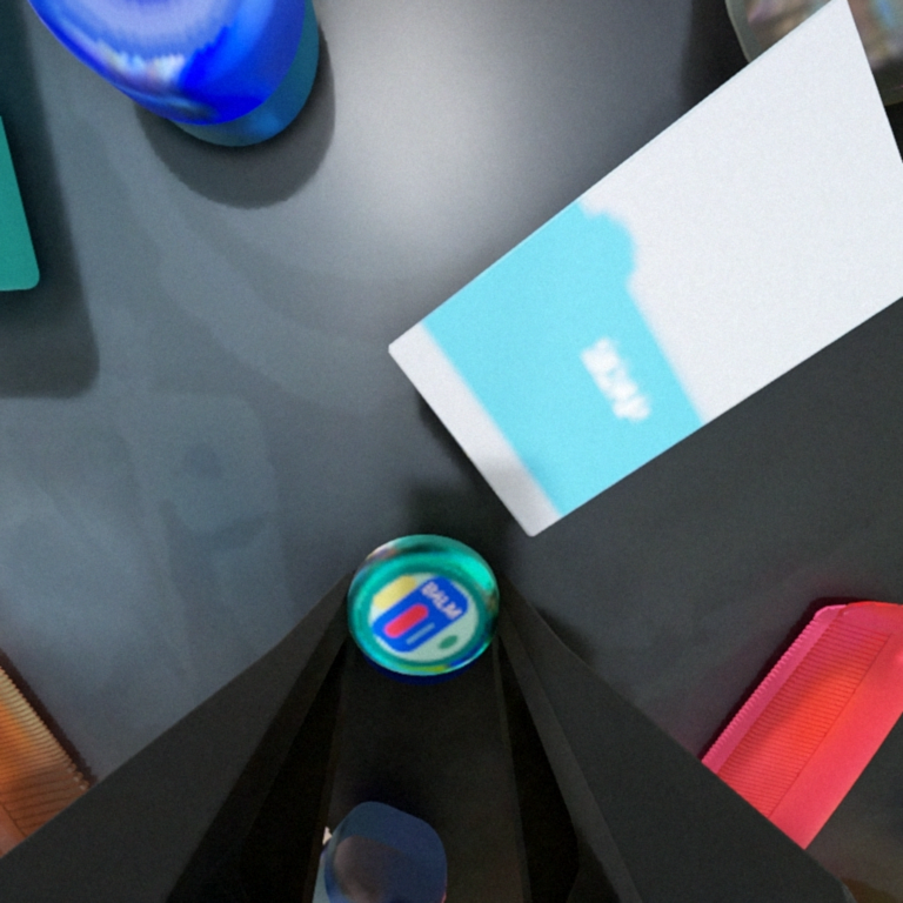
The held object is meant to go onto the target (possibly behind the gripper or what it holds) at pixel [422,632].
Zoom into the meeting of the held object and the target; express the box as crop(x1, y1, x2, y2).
crop(260, 360, 630, 730)
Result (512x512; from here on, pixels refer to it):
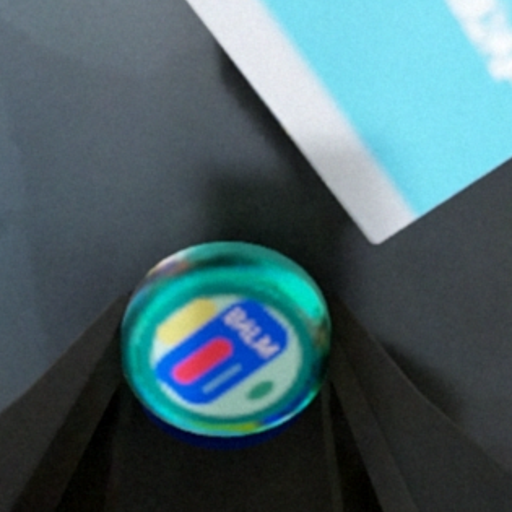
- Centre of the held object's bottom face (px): [227, 331]
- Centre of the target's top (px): [224, 376]
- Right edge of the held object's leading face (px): [328, 334]
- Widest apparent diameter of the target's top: 183 px
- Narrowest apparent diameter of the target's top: 152 px
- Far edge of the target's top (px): [220, 450]
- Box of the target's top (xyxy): [132, 296, 315, 449]
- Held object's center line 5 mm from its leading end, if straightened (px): [226, 350]
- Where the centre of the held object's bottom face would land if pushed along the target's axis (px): [228, 319]

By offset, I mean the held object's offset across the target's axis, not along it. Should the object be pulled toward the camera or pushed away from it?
pushed

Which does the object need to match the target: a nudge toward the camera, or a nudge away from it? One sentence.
It needs a nudge away from the camera.

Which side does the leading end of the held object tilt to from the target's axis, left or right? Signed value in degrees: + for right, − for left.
-1

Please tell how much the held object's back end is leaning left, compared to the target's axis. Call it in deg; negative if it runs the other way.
-1

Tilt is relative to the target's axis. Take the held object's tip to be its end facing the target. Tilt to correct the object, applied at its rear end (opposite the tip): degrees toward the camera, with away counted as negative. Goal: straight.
2°

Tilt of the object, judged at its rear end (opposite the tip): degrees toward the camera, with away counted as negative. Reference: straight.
-2°
